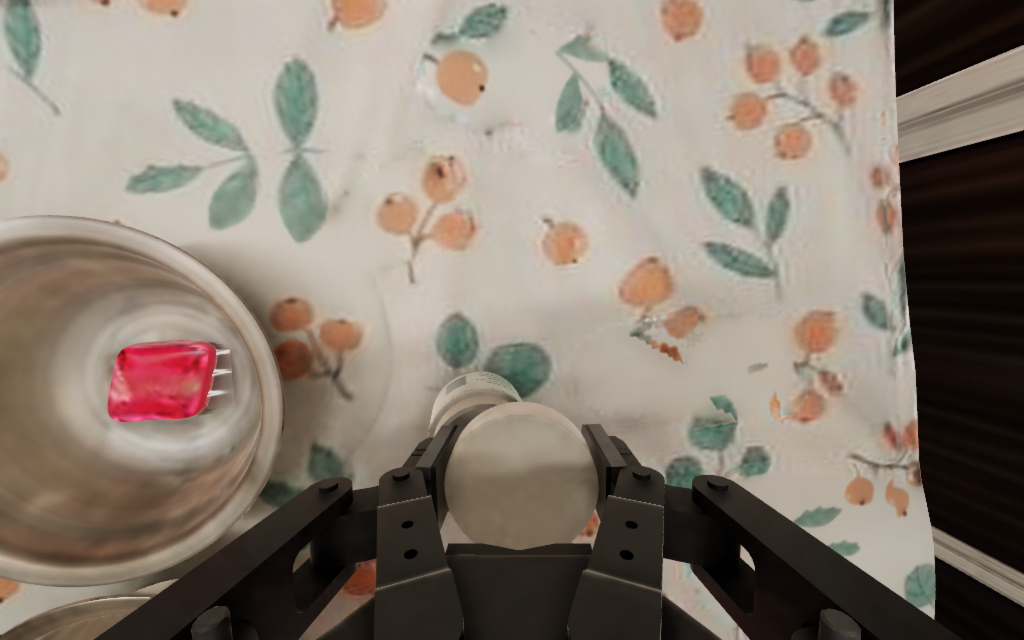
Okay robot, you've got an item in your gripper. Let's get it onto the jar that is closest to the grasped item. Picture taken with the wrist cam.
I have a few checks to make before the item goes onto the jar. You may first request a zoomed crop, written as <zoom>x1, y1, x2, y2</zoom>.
<zoom>400, 350, 680, 630</zoom>
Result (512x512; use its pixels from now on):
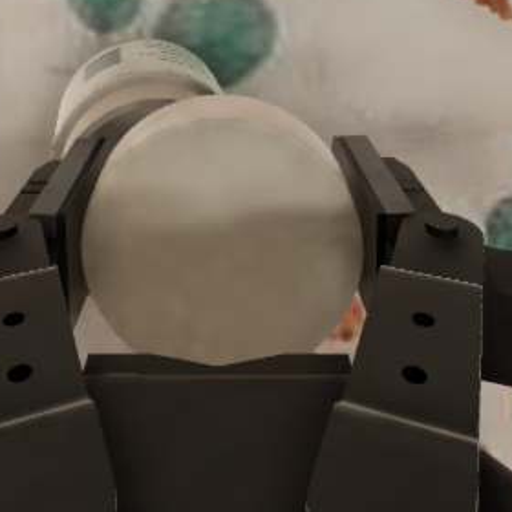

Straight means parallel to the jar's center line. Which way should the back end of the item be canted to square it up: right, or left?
It should be canted right.

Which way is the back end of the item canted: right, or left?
It's canted left.

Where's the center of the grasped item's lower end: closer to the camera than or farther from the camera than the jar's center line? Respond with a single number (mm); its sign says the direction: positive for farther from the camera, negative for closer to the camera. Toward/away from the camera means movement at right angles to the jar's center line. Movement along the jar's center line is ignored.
0

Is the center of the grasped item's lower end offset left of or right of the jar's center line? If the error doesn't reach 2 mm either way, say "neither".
Right

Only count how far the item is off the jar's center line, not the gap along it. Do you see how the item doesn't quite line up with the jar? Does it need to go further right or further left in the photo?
It needs to go further left.
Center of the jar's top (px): (154, 191)
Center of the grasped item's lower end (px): (221, 218)
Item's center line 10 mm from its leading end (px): (221, 247)
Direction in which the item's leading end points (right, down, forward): [0.03, -0.12, 0.99]
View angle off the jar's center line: 26 deg
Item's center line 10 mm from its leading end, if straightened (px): (230, 245)
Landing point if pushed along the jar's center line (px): (207, 176)
